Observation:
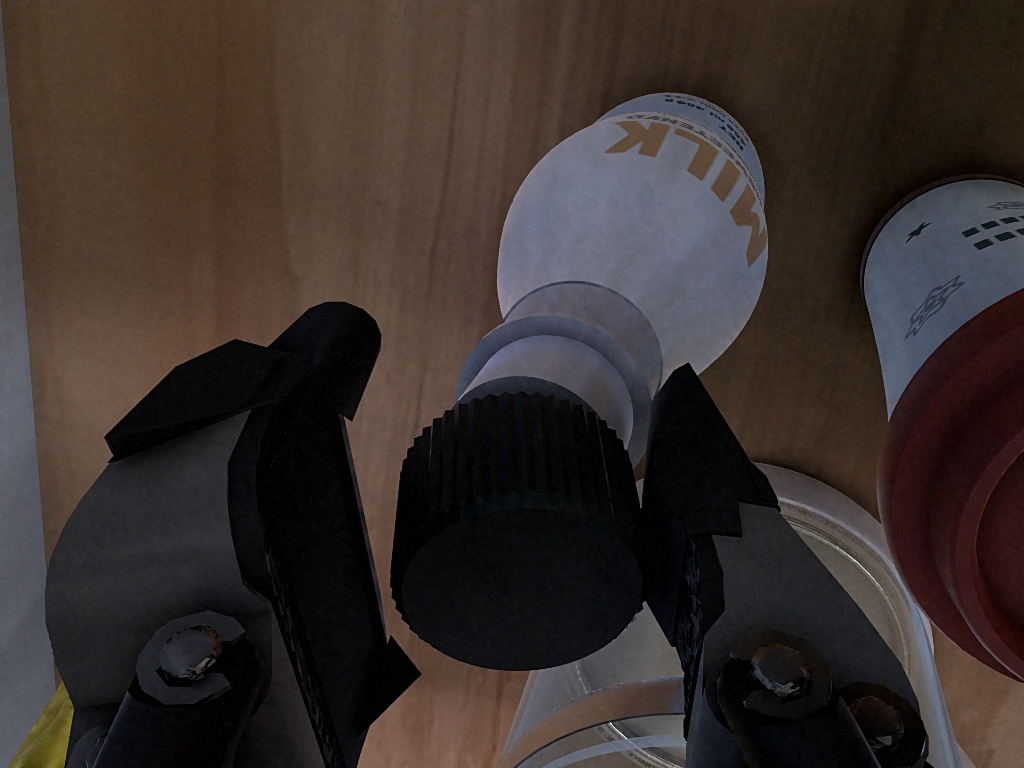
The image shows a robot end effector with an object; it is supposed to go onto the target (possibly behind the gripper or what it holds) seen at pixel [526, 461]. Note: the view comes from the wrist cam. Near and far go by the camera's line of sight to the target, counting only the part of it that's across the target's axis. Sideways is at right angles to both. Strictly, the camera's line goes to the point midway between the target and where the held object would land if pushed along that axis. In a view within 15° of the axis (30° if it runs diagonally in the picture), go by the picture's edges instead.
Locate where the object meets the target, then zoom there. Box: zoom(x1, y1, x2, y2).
zoom(300, 270, 680, 650)
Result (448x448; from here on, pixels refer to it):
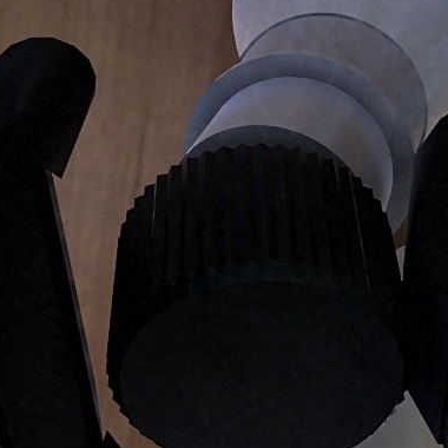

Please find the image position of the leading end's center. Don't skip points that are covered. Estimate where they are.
(255, 252)

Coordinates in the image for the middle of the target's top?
(267, 225)

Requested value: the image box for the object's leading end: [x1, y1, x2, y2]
[118, 143, 392, 346]

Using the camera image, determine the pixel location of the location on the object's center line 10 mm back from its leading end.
(258, 315)

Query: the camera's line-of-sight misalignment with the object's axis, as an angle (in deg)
42.4

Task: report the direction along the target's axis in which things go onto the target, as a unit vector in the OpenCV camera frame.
[0.24, -0.37, 0.90]

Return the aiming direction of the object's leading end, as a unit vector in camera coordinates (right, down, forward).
[-0.03, -0.59, 0.81]

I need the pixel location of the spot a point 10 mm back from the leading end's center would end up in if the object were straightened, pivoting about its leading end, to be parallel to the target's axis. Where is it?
(233, 296)

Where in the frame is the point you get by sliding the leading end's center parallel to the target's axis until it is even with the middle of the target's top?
(268, 225)

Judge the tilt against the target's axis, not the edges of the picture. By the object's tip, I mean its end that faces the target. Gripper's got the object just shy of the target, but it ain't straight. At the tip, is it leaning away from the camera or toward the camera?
Toward

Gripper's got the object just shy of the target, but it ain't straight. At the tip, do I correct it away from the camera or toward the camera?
Away

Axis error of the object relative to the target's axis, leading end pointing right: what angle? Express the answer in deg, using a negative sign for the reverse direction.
-19.7

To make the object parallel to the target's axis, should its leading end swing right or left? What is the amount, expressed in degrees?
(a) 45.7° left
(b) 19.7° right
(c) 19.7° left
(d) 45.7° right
b

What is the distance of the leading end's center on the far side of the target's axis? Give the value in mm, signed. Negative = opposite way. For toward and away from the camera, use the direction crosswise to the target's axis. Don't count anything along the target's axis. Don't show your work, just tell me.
0

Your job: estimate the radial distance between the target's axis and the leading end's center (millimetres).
0
